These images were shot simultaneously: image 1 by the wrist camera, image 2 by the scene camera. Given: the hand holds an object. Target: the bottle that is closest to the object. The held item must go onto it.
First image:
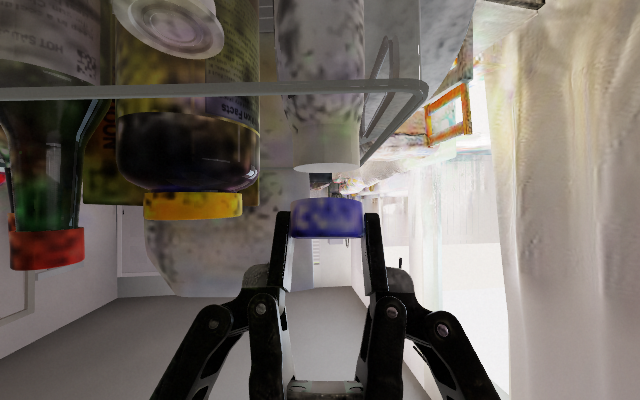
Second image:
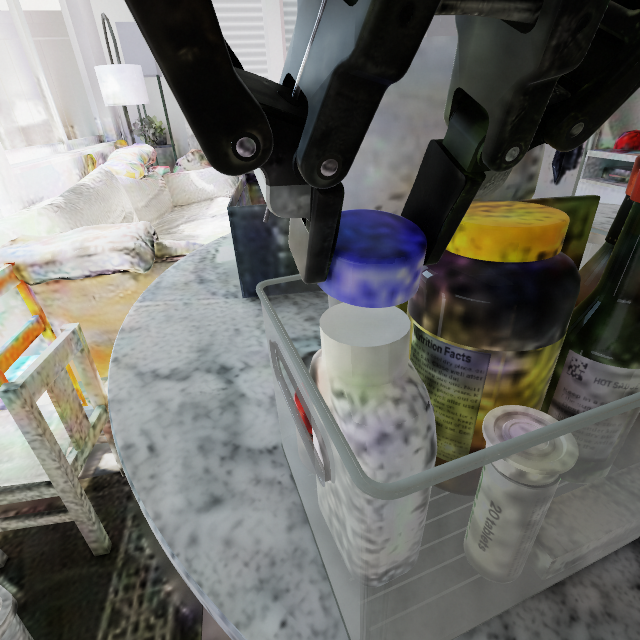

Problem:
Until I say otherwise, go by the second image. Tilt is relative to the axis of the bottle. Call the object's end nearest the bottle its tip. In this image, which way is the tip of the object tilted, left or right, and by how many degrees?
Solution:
Left, 5 degrees

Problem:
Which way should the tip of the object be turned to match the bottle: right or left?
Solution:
Right

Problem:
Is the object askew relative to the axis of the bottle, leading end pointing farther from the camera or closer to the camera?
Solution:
farther

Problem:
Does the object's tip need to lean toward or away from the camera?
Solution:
It needs to lean toward the camera.

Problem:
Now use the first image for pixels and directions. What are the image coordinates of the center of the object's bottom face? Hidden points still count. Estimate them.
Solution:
[326, 204]

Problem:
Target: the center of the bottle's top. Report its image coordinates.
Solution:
[326, 168]

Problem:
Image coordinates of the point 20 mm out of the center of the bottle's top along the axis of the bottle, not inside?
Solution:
[326, 206]

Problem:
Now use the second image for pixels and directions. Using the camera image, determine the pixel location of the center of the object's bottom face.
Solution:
[365, 275]

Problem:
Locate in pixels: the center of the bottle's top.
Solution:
[364, 320]

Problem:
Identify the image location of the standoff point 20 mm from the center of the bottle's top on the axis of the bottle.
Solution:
[365, 272]

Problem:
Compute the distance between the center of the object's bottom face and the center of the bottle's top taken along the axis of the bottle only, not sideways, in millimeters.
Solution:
18.7 mm

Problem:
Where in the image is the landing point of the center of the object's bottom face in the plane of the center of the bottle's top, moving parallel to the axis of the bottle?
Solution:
[364, 320]

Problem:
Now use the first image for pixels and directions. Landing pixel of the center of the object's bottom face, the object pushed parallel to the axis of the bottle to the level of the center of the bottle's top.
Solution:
[326, 168]

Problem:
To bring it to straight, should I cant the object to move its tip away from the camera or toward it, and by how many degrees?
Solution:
Tip toward the camera, 10°

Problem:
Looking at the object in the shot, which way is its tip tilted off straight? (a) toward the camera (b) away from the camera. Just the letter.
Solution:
b
